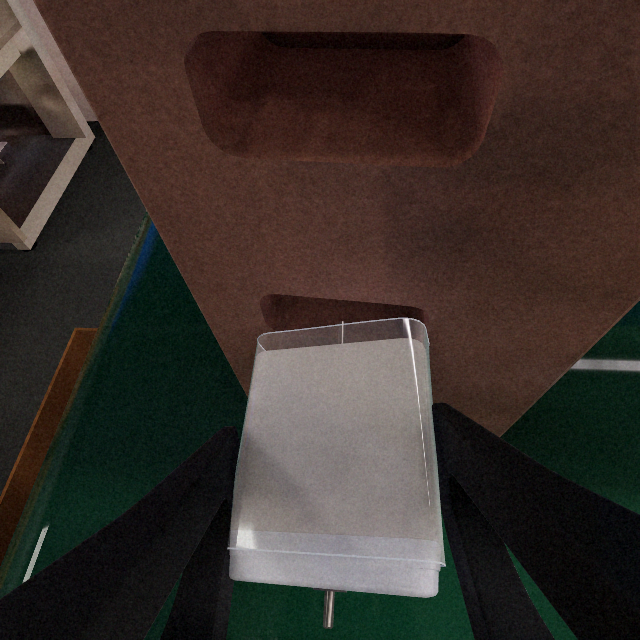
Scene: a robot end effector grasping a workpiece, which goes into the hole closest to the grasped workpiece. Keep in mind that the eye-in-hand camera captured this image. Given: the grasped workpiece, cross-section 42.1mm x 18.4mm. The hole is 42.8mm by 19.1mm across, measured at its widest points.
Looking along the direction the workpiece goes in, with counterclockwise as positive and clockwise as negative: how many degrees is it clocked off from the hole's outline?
15°

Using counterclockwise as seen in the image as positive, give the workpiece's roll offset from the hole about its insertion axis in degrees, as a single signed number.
15

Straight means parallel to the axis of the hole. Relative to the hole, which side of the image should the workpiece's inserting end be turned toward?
Right

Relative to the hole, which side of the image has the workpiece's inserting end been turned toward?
Left

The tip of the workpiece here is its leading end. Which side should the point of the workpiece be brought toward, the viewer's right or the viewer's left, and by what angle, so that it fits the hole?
The viewer's right, 4°

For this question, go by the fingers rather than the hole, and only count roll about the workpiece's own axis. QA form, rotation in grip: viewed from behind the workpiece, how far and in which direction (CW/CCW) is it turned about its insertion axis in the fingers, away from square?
16° CCW
